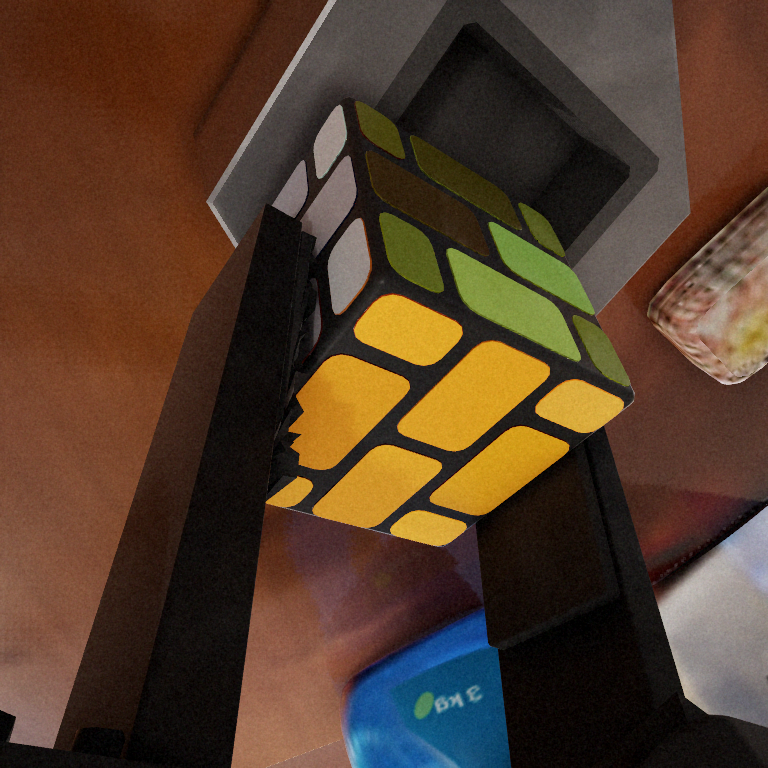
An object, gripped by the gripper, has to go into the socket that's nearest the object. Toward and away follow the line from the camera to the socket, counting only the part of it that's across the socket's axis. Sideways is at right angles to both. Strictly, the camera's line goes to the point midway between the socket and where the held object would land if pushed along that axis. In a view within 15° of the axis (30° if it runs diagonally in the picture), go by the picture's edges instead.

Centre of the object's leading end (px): [380, 255]
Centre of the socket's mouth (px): [477, 209]
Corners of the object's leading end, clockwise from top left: [344, 87], [551, 217], [405, 370], [213, 292]
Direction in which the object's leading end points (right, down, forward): [-0.13, -0.73, 0.67]
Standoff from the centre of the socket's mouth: 7 mm
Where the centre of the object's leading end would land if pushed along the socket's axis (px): [372, 241]
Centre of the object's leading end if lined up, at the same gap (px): [489, 221]
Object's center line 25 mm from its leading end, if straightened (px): [416, 313]

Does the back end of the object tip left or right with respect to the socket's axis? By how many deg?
13° left

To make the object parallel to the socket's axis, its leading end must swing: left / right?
Left

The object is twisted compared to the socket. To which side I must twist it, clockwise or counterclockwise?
Clockwise

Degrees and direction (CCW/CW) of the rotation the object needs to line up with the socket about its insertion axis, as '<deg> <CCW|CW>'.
5 CW

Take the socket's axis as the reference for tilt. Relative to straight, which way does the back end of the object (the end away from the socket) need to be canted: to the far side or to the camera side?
Camera side

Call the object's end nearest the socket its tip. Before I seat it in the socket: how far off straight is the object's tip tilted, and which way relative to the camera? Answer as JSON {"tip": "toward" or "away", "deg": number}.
{"tip": "toward", "deg": 3}
